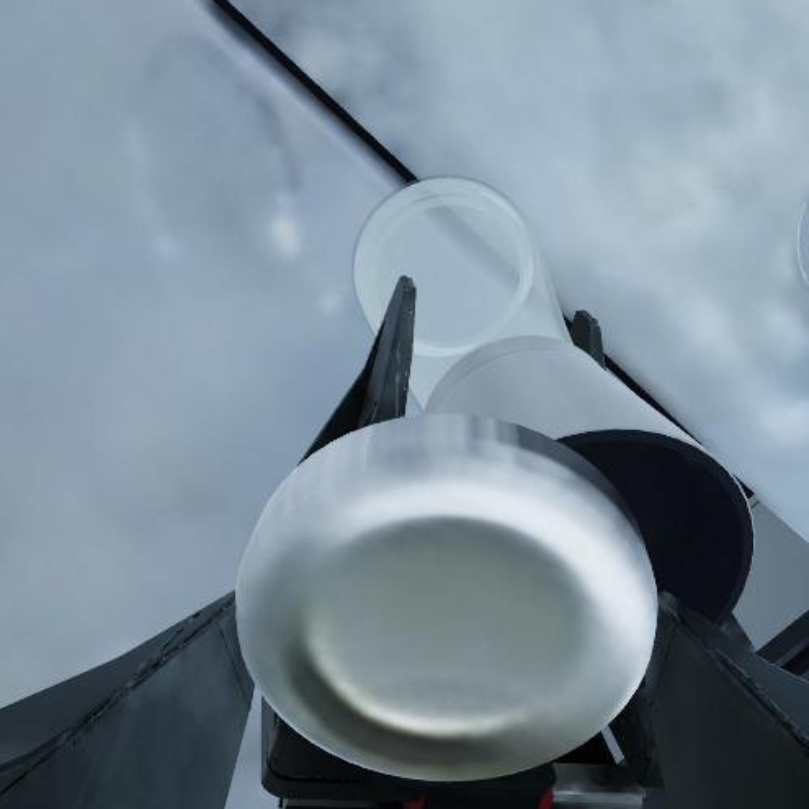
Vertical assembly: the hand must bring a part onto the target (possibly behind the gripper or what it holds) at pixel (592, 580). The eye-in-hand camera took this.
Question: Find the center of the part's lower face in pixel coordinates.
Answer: (448, 589)

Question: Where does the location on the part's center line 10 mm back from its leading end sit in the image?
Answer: (446, 631)

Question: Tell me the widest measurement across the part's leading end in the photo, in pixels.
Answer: 400 px

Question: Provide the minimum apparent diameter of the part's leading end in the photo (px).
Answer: 316 px

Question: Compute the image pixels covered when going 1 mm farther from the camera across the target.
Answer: 4.3

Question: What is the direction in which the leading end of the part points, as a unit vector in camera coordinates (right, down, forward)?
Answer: [0.00, -0.48, 0.88]

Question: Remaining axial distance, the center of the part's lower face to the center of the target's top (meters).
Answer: 0.0070 m

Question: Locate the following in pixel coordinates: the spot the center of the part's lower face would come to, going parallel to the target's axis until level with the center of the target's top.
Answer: (442, 563)

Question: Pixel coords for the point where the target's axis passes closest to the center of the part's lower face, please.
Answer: (603, 605)

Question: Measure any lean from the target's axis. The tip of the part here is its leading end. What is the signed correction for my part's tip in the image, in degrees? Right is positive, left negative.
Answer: -10°

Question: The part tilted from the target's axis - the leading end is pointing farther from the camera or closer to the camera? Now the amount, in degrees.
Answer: Farther, 3 deg

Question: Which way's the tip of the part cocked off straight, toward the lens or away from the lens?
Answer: Away

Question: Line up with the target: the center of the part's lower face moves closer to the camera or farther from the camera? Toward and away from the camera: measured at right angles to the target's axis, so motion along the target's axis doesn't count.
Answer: Farther

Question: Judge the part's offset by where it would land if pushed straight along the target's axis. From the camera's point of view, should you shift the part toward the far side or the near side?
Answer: The far side
